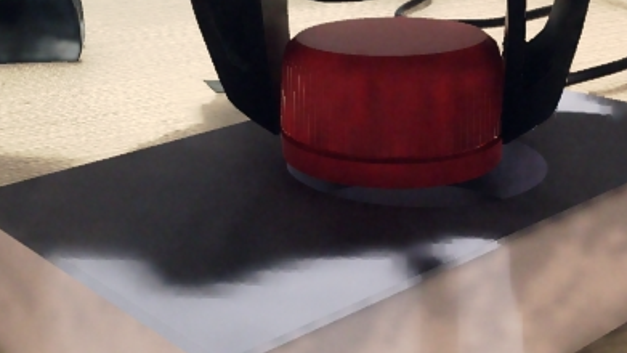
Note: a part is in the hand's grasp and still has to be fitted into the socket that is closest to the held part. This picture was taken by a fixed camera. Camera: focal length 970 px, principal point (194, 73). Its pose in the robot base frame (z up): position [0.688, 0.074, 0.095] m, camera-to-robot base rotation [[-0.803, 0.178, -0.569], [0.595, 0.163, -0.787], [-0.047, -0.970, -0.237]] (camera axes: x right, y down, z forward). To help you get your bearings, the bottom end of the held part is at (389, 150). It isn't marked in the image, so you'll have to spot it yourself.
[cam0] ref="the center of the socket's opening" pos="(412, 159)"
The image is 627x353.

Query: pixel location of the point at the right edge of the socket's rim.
(546, 162)
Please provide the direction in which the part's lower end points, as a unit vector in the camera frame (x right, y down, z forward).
[0.05, 0.97, 0.24]
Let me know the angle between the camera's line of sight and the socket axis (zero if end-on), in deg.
71
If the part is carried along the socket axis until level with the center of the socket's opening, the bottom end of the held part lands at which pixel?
(389, 160)
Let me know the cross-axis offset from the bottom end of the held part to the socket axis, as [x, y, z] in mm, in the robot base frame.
[-2.5, 2.1, 0.0]
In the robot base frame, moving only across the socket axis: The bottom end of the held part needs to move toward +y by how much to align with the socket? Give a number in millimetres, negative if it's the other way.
+2.1
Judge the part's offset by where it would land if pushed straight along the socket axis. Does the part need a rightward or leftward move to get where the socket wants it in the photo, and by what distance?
Rightward, 3.2 mm
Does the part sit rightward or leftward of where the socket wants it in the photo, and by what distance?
Leftward, 3.2 mm
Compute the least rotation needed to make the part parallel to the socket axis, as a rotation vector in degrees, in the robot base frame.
[0, 0, 0]
